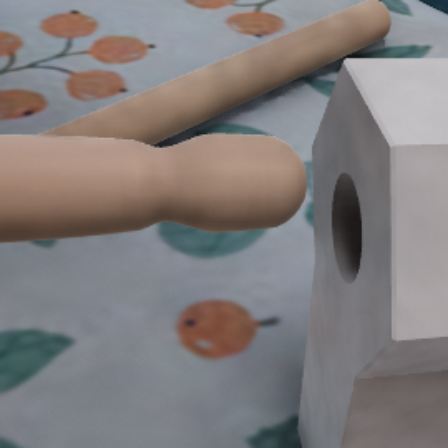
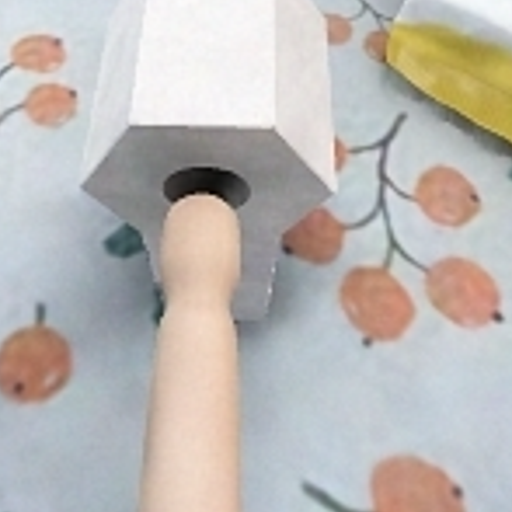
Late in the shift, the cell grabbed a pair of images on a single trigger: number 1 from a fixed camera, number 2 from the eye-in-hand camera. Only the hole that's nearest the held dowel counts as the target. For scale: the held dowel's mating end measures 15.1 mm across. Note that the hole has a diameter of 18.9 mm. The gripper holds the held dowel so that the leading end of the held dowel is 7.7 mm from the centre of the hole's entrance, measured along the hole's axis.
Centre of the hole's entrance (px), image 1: [346, 228]
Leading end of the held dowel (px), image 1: [307, 181]
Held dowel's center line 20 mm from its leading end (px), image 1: [180, 184]
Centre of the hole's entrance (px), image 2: [206, 191]
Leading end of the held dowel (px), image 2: [202, 198]
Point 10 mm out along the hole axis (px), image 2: [203, 233]
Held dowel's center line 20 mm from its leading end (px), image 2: [198, 293]
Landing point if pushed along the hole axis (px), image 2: [204, 166]
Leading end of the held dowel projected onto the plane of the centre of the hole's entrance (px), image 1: [353, 179]
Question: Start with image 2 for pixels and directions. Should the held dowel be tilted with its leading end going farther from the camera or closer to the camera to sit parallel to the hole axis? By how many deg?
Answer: 1.4 degrees closer
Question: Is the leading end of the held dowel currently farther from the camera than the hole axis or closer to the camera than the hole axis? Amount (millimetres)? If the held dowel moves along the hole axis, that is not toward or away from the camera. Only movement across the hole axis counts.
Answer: 9.8 mm closer
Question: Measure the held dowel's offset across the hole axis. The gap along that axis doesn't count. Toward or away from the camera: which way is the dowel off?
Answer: Toward the camera
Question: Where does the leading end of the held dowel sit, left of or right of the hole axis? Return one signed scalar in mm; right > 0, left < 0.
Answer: -0.7
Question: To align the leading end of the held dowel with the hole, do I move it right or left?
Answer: Right
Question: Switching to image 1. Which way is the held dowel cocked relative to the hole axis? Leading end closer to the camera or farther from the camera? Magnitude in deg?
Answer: 1.6 degrees farther
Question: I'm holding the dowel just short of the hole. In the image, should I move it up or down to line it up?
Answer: down
